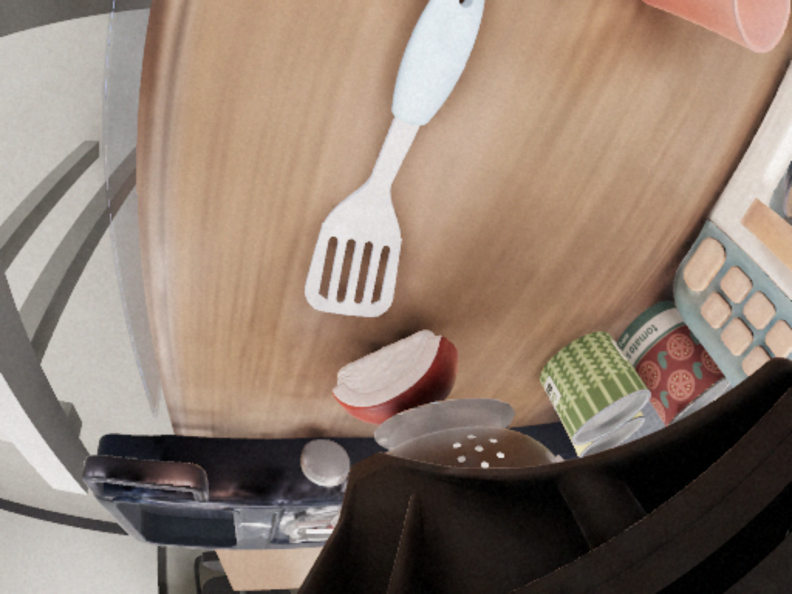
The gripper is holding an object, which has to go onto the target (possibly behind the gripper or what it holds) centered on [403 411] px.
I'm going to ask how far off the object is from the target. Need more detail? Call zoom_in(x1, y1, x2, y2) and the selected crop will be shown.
zoom_in(350, 310, 550, 510)
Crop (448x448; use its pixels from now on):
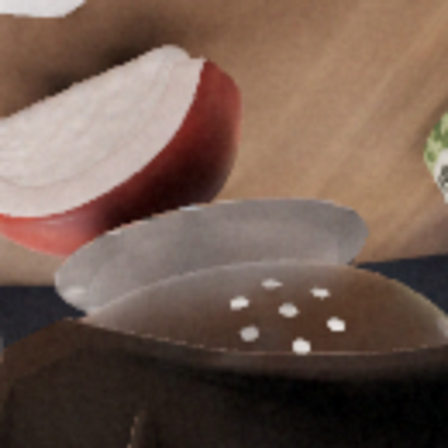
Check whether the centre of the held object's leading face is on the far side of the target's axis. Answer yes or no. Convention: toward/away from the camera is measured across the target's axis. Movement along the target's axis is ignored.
yes
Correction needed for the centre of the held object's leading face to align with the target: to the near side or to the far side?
near side
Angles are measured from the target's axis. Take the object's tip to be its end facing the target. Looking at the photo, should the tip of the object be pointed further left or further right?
It should be pointed further left.
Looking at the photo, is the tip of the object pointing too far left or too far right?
It's pointing too far right.
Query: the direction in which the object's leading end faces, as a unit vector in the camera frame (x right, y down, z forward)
[-0.10, -0.75, 0.66]
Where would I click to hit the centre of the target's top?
[121, 227]
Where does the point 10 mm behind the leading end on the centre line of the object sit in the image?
[221, 312]
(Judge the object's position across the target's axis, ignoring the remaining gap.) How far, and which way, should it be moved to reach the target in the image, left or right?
14.6 mm left
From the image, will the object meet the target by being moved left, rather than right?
Yes
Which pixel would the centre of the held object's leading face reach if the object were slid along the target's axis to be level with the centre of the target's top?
[194, 213]
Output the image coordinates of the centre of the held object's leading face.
[212, 264]
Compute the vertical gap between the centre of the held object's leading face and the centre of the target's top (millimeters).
12.1
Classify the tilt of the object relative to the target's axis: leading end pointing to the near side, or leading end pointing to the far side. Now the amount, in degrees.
3° to the near side
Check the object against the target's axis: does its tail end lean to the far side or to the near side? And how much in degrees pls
3° to the far side
